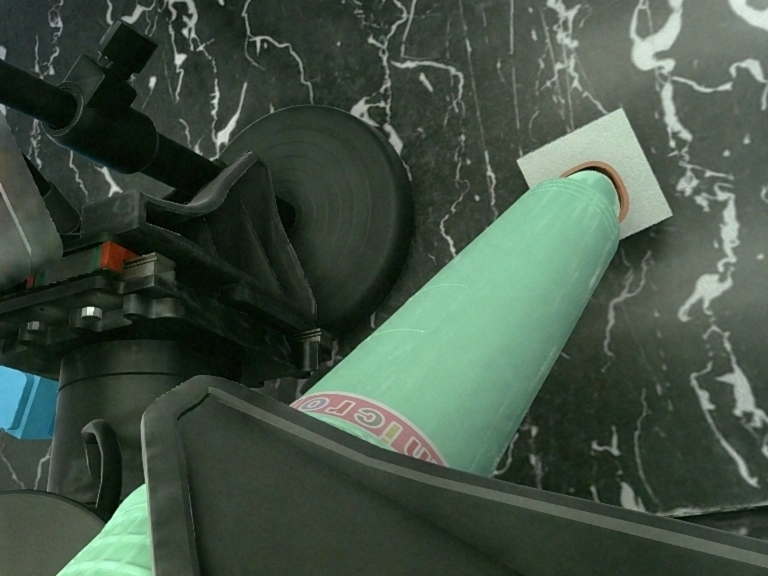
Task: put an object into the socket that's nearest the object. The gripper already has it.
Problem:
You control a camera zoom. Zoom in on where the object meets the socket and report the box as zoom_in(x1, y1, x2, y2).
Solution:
zoom_in(530, 100, 700, 270)
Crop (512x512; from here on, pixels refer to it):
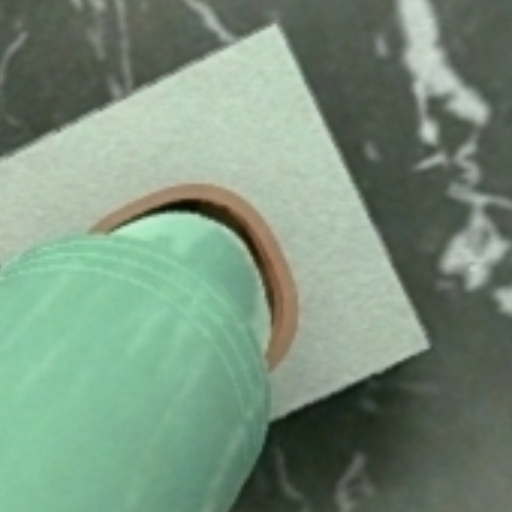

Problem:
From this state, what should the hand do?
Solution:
Swing the object's tail end 14.4° right and 14.9° up in the image, pivoting on its leading end. Shift the object 1.9 mm down in the image. Then push it straight in.
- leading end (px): (187, 286)
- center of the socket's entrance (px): (180, 300)
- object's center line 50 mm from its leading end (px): (68, 436)
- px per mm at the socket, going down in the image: 8.6

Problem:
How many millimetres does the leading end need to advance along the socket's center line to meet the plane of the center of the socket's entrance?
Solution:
Unclear when looking along the axis: probably 0 to 19 mm. A look from the side would help.
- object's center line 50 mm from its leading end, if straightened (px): (213, 301)
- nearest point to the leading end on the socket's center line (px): (185, 304)
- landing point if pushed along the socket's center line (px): (181, 283)
